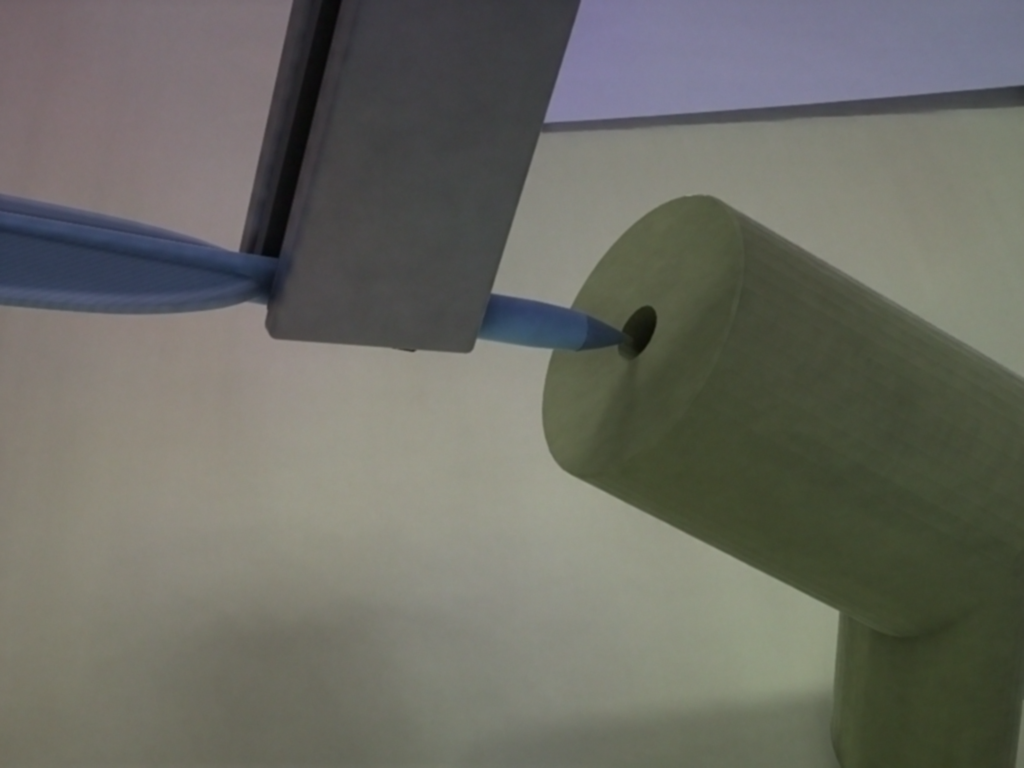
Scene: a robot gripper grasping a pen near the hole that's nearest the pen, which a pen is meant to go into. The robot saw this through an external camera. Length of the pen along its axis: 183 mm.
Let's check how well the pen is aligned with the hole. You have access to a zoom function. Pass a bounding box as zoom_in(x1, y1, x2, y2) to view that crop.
zoom_in(480, 200, 720, 440)
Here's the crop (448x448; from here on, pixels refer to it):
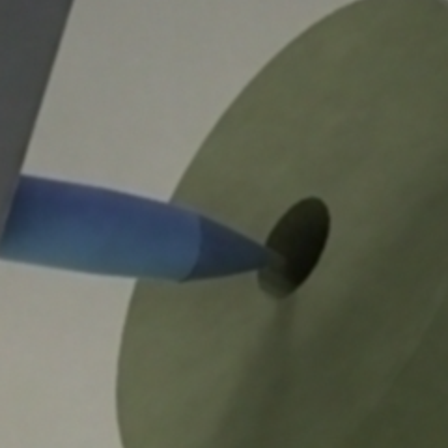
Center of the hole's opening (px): (293, 248)
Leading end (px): (285, 261)
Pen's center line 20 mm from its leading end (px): (60, 226)
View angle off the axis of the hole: 61.0°
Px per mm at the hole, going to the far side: 6.2
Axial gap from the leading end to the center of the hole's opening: 1 mm
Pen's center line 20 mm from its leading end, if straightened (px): (84, 152)
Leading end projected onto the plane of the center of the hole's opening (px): (298, 268)
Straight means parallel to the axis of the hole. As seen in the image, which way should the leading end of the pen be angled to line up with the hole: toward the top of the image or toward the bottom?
bottom
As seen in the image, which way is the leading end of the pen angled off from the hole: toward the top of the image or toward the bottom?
top
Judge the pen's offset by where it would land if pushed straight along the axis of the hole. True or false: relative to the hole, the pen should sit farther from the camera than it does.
True
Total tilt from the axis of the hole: 17.3°
